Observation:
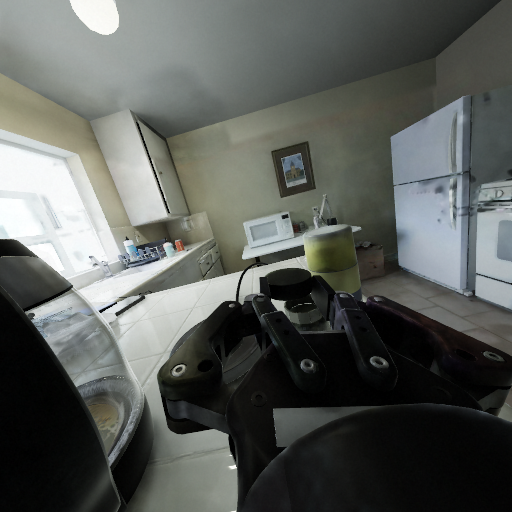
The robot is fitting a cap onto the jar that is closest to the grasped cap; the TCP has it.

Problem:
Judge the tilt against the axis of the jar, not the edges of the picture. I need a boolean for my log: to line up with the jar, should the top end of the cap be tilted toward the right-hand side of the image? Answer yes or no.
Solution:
no

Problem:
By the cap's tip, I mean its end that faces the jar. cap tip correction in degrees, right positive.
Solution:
4.9

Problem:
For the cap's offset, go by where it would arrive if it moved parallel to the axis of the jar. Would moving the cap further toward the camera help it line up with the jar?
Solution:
No

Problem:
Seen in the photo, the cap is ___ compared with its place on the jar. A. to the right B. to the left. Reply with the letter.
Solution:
B

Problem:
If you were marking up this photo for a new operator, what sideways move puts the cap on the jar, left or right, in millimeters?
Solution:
Right, 11 mm

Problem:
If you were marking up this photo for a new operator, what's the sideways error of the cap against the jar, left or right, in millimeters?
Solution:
Left, 11 mm
